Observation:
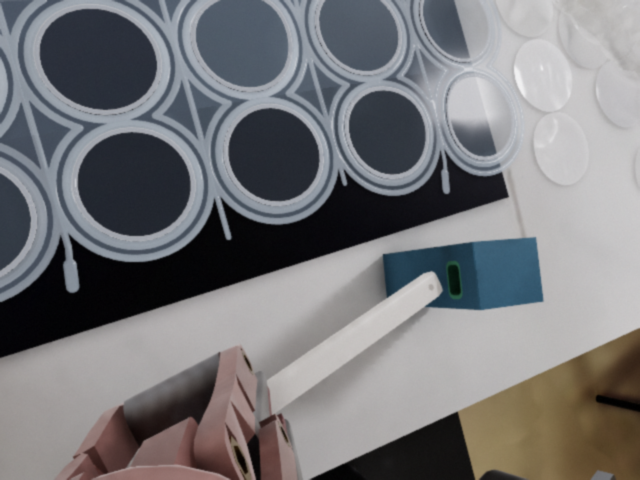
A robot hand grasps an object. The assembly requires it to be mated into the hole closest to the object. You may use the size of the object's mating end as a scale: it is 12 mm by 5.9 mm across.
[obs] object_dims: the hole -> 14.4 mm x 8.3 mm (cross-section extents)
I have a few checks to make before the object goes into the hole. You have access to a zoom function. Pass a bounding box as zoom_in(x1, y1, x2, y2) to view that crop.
zoom_in(370, 220, 500, 350)
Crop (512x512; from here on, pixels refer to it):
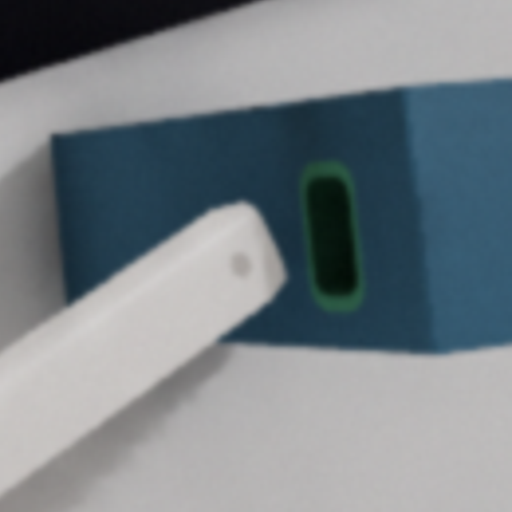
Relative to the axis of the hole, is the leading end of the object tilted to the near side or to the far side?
Far side
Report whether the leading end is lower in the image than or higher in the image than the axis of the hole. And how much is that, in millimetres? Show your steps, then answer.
Leading end at (262, 240), hole at (331, 236)
Gap along the axis ≈ 9.5 mm
Pushed straight in, it lands at (329, 232)
Its miss has a component of 3.7 px toward the top of the picture
Scale that way ≈ 8.46 px/mm
Offset = 3.7 / 8.46 = 0.4 mm
Final answer: Higher, 0.4 mm
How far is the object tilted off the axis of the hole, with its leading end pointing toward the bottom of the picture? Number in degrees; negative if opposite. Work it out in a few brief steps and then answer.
Leading end at (262, 240)
30 mm back along its center line: (86, 363)
If it were straight, that would be at (37, 264)
The difference has a component of 103.2 px toward the bottom of the picture
At about 9.12 px/mm, that's 103.2 / 9.12 = 11.3 mm
Its tail end leans asin(11.3 / 30) = 22° that way, so its leading end points toward the top of the picture
Final answer: -22
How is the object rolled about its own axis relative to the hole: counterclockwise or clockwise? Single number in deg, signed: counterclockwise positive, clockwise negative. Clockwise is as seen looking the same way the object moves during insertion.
2
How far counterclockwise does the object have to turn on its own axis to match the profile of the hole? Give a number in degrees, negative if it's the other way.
-2
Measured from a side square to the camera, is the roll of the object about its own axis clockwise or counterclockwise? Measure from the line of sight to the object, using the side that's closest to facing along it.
Clockwise
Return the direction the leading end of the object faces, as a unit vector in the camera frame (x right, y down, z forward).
[0.76, -0.41, 0.50]
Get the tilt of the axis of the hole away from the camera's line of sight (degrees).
53 degrees
